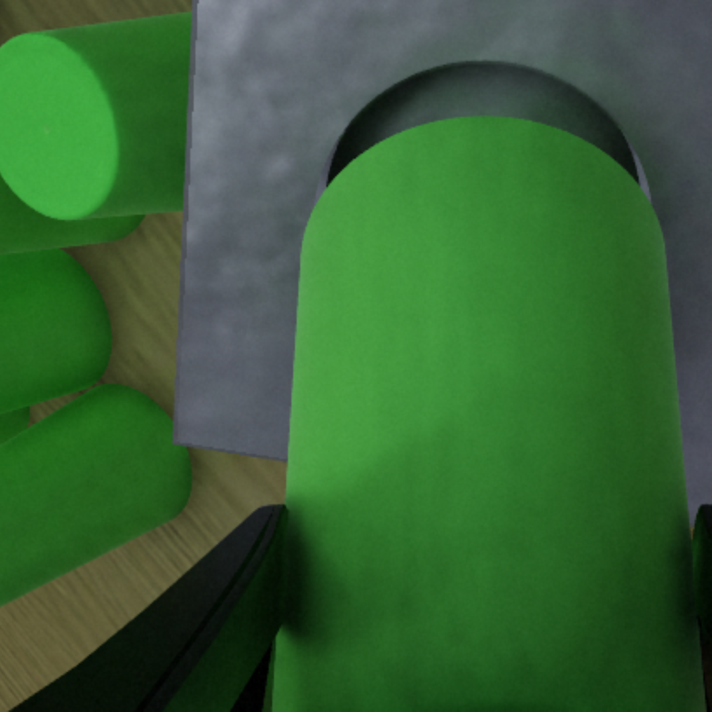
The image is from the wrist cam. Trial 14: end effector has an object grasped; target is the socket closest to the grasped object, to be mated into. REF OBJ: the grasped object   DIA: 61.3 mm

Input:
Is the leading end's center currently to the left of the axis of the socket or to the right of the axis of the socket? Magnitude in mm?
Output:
right, 0.2 mm
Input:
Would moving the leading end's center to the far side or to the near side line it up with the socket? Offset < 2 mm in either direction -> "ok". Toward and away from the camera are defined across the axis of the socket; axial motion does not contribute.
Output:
ok
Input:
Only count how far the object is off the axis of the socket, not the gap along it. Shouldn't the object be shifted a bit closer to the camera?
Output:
Yes
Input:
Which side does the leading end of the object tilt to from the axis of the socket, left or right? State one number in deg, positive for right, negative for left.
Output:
-1
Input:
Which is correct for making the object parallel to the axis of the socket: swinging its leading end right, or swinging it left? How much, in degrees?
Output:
right, 1°
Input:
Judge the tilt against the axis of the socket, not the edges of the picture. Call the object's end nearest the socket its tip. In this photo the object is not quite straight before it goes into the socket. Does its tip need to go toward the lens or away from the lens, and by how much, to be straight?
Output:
Away from the lens, 17°
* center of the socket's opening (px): (482, 236)
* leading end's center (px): (483, 281)
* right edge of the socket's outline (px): (652, 238)
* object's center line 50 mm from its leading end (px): (486, 522)
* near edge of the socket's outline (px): (484, 60)
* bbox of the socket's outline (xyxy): [313, 61, 652, 386]
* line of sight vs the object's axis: 38°
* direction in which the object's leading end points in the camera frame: [0.00, -0.66, 0.75]
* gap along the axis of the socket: 21.8 mm
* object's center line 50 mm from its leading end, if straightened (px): (481, 431)
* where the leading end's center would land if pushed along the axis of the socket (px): (483, 241)
